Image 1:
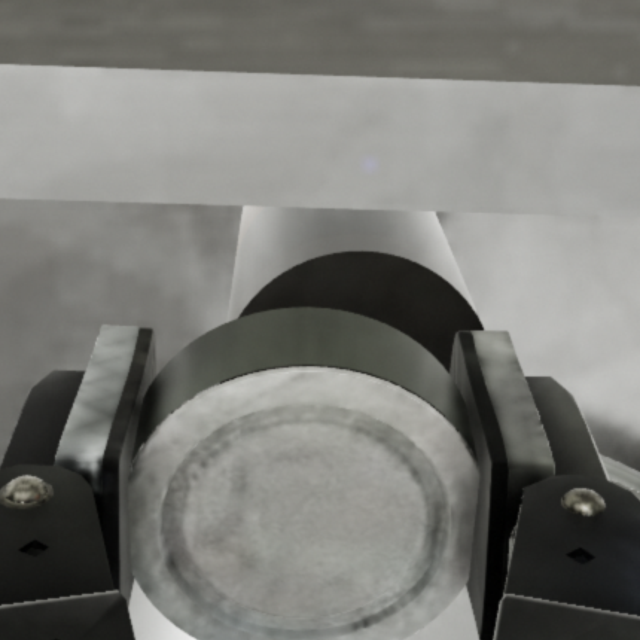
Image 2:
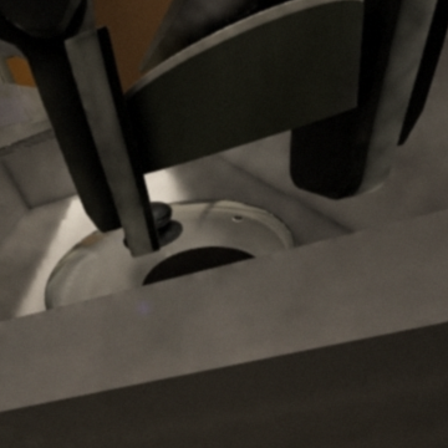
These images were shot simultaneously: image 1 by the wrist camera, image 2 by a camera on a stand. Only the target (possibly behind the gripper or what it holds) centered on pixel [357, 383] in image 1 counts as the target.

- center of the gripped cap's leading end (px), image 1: [302, 455]
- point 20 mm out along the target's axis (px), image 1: [365, 439]
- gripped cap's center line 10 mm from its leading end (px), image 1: [304, 510]
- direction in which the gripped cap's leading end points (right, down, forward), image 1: [-0.04, -0.42, 0.91]
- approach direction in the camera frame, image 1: [-0.03, -0.23, 0.97]
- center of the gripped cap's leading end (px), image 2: [228, 146]
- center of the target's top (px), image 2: [200, 280]
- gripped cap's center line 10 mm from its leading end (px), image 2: [221, 89]
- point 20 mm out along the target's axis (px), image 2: [192, 223]
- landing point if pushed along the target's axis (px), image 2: [234, 283]
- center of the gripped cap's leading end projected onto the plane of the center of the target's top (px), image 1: [299, 346]

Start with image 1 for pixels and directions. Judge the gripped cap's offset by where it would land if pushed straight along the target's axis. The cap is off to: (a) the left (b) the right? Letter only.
a

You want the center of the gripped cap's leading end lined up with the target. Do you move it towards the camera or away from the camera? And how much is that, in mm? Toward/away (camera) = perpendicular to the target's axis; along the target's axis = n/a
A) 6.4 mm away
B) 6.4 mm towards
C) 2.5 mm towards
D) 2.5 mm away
A

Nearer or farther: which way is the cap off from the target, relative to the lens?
Nearer

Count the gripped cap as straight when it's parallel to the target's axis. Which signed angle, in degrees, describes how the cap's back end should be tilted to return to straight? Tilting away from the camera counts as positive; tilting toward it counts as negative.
-12°

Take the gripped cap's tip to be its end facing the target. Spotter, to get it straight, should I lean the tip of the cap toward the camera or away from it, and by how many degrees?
Away from the camera, 12°
